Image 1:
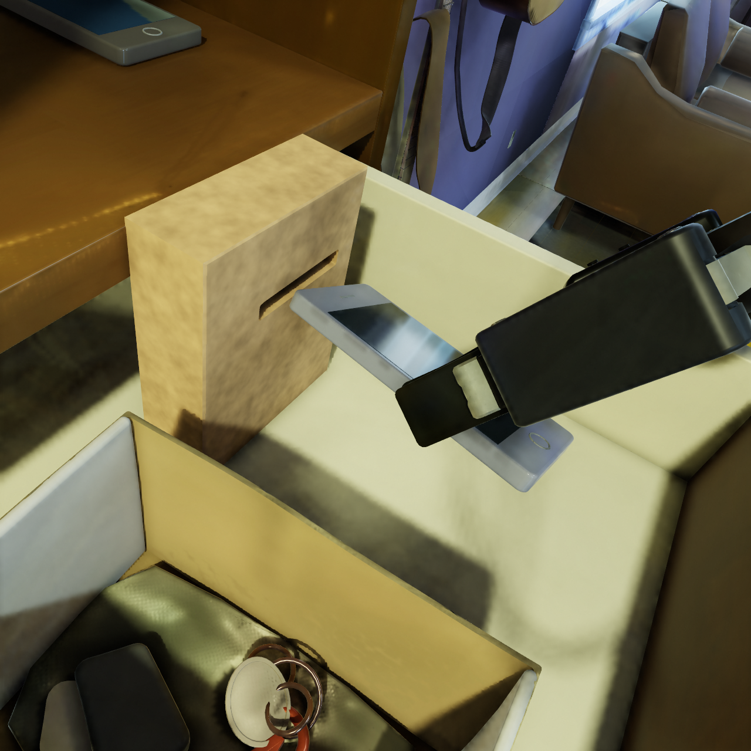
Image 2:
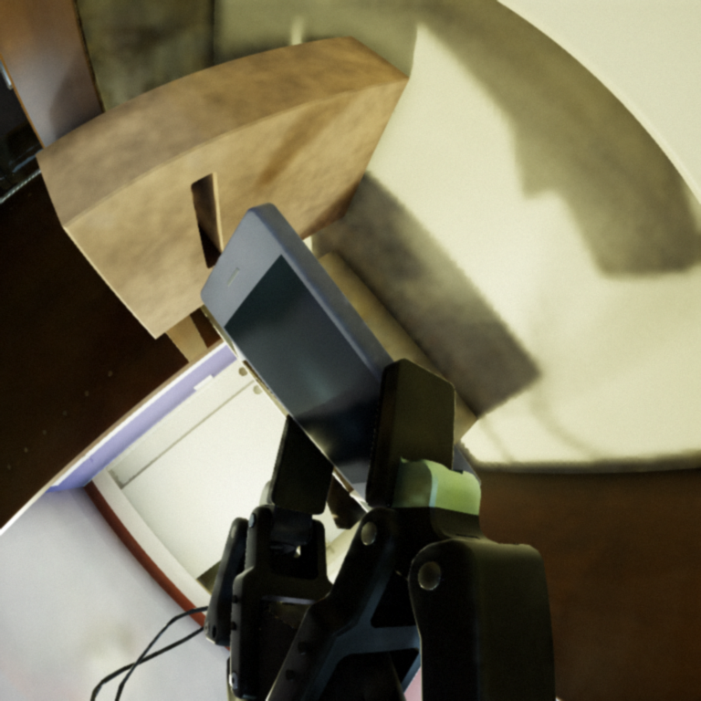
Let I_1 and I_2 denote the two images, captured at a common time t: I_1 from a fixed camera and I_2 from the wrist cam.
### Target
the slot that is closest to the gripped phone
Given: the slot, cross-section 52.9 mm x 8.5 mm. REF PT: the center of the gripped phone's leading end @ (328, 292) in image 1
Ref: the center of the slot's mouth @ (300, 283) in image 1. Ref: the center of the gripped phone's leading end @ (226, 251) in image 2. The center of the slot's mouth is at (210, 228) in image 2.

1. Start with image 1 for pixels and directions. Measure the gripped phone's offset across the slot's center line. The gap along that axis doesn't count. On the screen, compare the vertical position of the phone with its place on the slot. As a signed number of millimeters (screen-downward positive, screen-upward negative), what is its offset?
-2.2 mm
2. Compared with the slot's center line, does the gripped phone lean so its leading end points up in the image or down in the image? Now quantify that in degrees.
up, 7°
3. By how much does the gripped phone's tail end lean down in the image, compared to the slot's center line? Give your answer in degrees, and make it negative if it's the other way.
+7
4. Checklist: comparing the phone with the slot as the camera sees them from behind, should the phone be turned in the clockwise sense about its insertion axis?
No
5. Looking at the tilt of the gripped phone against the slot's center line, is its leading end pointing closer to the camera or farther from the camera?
farther
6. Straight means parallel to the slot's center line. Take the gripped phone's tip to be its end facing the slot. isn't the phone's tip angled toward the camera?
no
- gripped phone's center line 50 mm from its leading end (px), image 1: (423, 364)
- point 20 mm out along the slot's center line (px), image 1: (341, 306)
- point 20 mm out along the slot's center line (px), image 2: (242, 270)
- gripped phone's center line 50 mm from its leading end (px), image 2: (321, 375)
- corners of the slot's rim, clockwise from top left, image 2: (190, 184), (216, 170), (224, 258), (207, 269)
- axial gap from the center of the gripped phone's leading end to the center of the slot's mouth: 12.3 mm
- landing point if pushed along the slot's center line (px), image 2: (207, 226)
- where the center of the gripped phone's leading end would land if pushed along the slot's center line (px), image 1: (304, 279)
